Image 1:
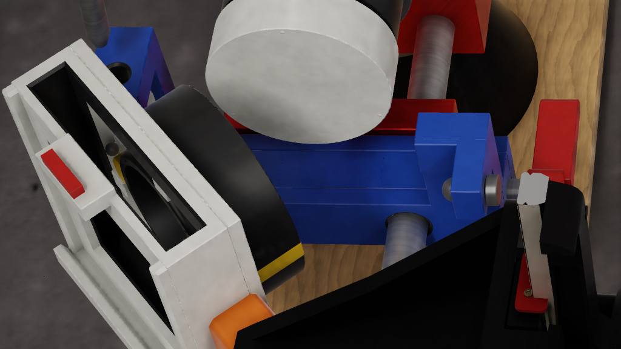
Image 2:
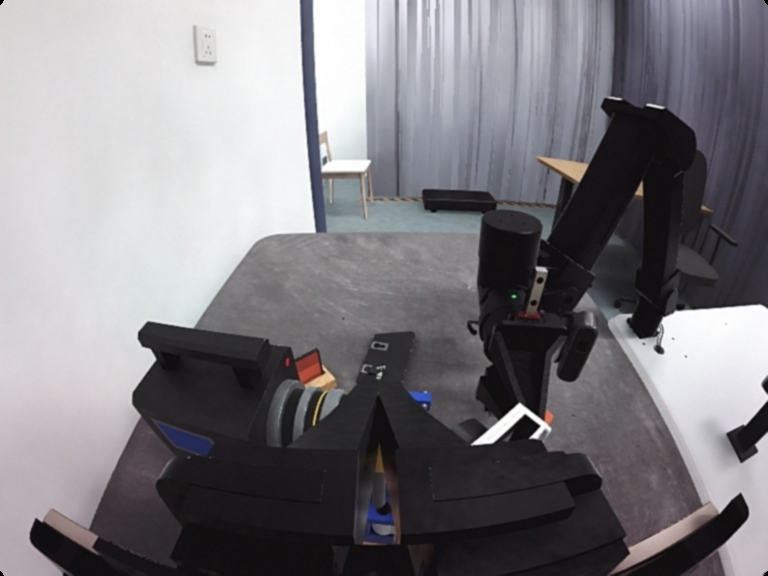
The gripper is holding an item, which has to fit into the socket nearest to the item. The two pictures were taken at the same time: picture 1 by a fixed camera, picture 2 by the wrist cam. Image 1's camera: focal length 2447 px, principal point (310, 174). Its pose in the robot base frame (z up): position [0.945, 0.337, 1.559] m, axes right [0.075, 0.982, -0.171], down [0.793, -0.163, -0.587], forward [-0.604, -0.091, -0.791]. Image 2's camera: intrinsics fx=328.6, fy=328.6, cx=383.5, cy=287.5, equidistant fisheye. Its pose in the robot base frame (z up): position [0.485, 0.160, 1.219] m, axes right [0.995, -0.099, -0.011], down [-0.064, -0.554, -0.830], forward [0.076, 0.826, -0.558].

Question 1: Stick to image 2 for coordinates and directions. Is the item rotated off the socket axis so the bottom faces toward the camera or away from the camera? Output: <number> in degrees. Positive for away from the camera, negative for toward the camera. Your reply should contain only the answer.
-5.7
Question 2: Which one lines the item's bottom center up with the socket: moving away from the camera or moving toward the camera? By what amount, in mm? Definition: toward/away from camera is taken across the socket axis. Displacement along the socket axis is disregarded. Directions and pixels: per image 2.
Away, 2 mm
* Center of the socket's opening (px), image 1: (115, 74)
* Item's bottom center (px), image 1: (100, 42)
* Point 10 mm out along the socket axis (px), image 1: (107, 53)
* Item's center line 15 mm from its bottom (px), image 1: (93, 9)
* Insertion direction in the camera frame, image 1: [0.17, 0.59, 0.79]
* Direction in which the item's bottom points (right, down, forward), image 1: [0.07, 0.58, 0.81]
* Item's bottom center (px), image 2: (378, 505)
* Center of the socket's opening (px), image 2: (383, 508)
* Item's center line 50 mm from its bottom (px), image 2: (377, 460)
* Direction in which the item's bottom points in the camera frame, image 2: [-0.01, 0.88, 0.47]
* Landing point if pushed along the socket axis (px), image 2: (379, 511)
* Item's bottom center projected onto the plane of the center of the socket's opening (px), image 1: (110, 68)
